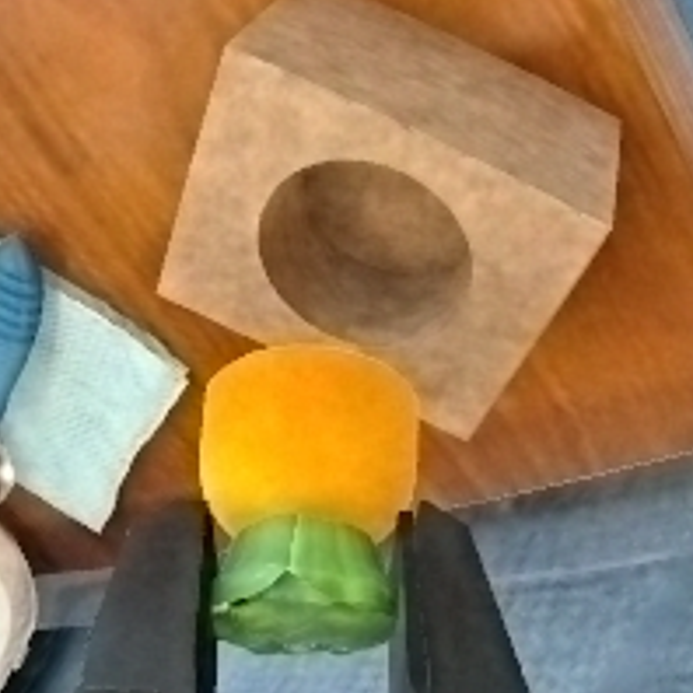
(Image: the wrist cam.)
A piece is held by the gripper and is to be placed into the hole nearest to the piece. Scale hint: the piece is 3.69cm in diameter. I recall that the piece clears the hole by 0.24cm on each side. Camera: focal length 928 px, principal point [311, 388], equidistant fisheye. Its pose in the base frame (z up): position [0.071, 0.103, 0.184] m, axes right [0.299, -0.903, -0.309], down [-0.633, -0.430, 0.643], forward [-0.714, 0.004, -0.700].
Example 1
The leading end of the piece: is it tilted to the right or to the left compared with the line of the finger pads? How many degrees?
right, 2.0 degrees
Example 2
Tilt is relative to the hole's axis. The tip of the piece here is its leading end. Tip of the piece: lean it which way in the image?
Right
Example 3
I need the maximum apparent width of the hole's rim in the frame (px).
223 px
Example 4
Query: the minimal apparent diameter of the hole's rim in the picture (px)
178 px
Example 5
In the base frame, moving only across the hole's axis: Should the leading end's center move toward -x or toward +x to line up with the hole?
+x
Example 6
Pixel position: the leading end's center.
[312, 397]
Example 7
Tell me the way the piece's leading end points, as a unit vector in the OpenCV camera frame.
[0.05, -0.87, 0.50]
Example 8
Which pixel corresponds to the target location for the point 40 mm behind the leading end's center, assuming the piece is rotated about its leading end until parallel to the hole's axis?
[227, 574]
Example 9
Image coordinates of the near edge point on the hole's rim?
[403, 172]
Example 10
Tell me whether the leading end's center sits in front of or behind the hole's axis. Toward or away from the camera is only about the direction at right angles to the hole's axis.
behind
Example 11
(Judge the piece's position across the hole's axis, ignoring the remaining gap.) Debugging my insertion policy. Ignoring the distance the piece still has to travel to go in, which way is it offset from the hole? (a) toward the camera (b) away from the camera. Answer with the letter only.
b
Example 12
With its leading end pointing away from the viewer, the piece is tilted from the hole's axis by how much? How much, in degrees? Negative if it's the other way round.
-12.6
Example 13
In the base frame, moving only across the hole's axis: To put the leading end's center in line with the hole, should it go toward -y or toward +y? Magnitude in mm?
+y, 3 mm
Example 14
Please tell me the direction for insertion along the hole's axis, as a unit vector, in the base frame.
[0.00, 0.00, -1.00]
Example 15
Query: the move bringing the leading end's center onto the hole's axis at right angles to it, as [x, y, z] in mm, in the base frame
[12.5, 2.6, 0.0]
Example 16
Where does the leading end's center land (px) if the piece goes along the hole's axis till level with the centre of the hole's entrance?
[353, 311]
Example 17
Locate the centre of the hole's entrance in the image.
[362, 259]
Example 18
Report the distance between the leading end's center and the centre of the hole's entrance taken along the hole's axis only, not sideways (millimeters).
26 mm
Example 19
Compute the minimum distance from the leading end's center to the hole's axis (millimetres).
13 mm
